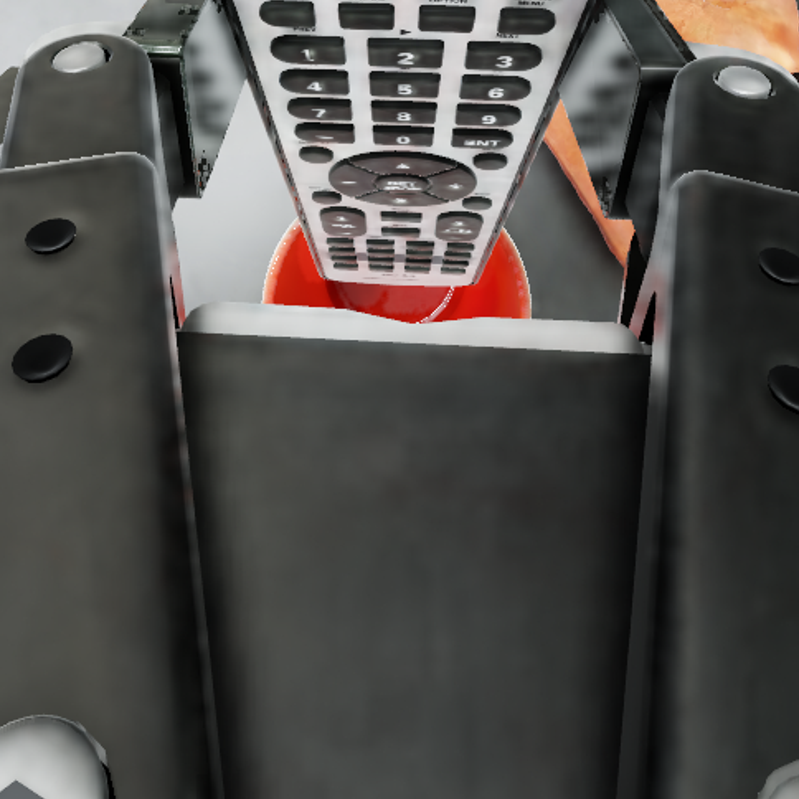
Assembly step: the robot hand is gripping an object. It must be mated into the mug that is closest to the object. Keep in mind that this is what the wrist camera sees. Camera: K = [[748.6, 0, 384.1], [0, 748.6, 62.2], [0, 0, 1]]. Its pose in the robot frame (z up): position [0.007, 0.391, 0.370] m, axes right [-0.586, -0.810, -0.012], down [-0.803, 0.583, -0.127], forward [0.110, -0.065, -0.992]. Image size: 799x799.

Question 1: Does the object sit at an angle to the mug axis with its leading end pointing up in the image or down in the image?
Down
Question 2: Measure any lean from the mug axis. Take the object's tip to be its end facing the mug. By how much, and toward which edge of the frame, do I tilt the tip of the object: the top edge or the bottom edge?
21° toward the top edge
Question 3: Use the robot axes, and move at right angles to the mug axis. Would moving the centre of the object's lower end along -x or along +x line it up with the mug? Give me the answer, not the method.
-x
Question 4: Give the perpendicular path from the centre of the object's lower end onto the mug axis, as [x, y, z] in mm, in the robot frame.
[-13.9, 11.3, 0.0]
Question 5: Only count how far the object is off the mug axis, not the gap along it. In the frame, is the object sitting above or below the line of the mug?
Above
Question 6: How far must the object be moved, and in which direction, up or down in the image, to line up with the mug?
18 mm down
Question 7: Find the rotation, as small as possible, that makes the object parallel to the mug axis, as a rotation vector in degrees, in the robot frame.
[-13, -17, 0]
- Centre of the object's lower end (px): (399, 257)
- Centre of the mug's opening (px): (396, 309)
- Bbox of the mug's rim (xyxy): [272, 183, 521, 440]
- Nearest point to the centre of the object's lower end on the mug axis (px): (396, 313)
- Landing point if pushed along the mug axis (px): (399, 254)
